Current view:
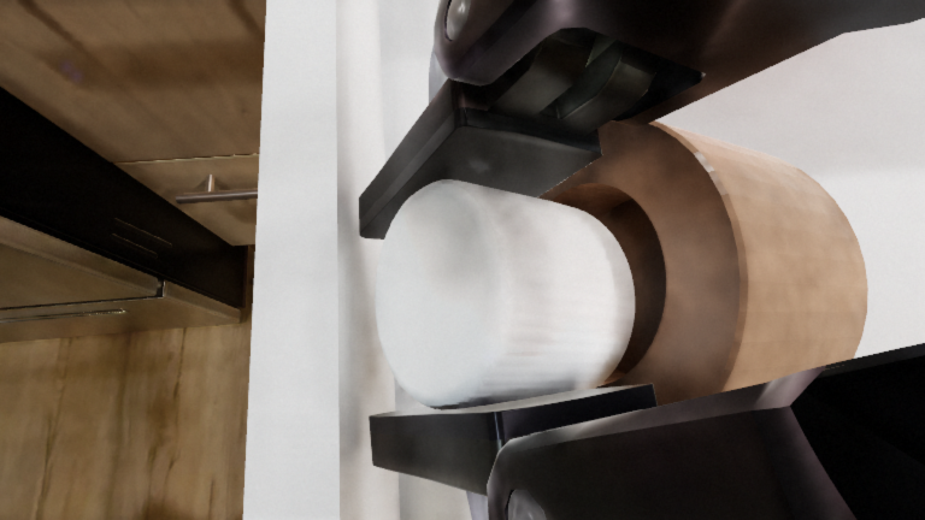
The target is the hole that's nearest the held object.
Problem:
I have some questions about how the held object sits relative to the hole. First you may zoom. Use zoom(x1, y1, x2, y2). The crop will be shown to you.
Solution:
zoom(310, 40, 790, 520)
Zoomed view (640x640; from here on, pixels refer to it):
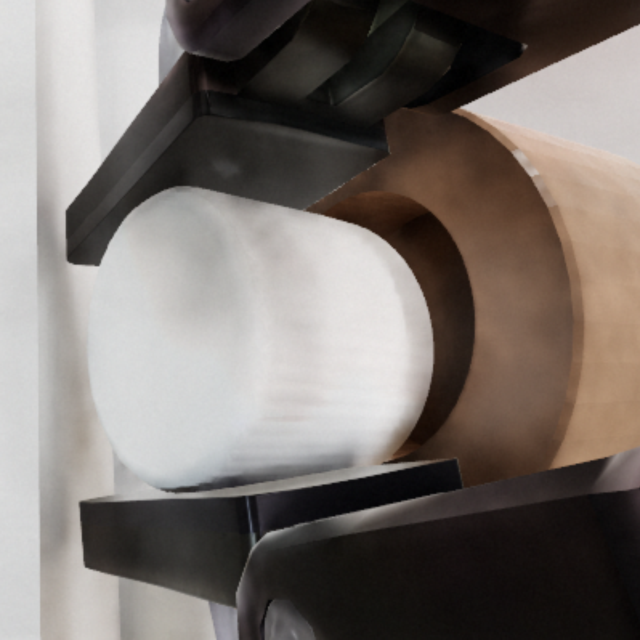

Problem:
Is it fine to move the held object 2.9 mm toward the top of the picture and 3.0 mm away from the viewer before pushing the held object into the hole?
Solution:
No. That move goes the wrong way. Tilt the held object's rear end 8° away from the viewer, pivoting on its leading end. Shift the held object 2.9 mm toward the top of the picture and 3.0 mm toward the viewer. Then guide it straight in.
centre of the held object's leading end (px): (316, 347)
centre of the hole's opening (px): (355, 324)
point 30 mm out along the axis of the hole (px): (118, 314)
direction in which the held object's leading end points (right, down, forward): [0.80, 0.07, 0.60]
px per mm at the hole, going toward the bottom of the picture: 8.4
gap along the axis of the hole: 3.5 mm
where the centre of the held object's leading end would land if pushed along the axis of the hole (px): (338, 347)
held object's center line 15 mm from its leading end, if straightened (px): (207, 345)
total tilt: 8°
